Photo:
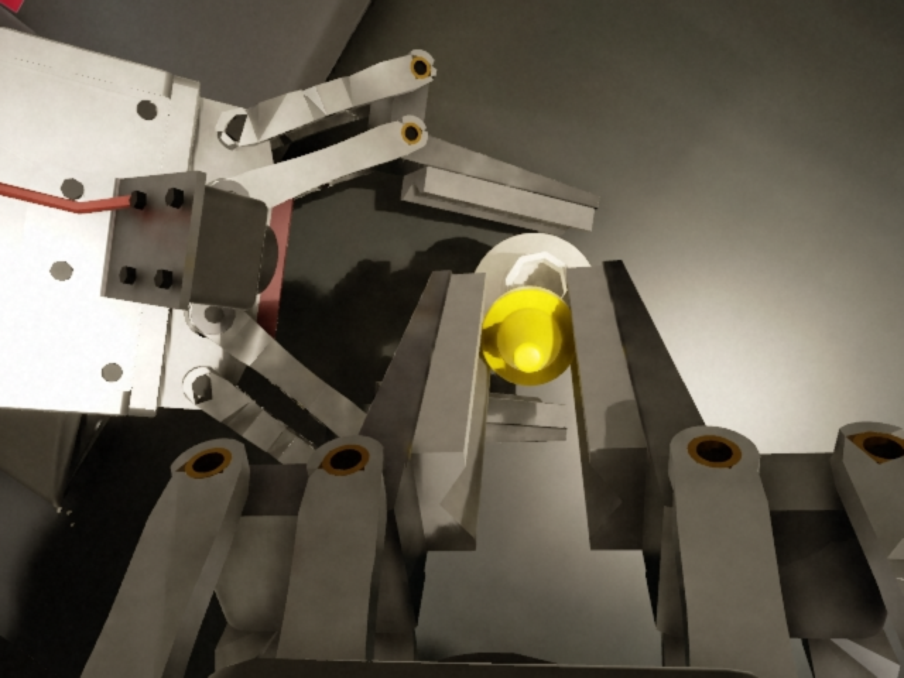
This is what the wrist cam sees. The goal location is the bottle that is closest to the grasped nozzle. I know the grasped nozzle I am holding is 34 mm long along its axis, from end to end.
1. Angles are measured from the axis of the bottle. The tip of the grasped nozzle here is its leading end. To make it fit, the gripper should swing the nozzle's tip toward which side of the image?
Left
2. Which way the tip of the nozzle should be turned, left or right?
It should be turned to the left.
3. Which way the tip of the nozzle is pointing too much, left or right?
It points too much to the right.
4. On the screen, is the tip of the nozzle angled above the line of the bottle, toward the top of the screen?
Yes
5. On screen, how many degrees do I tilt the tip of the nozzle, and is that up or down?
8°, down
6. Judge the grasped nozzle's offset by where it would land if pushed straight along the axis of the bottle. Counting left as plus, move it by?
-2 mm
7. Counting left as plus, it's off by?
2 mm
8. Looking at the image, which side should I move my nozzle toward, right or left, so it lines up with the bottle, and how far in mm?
Right, 2 mm
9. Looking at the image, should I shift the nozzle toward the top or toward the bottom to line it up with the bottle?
Shift it toward the top of the image.
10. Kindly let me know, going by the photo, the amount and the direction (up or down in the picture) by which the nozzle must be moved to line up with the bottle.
Up, 10 mm
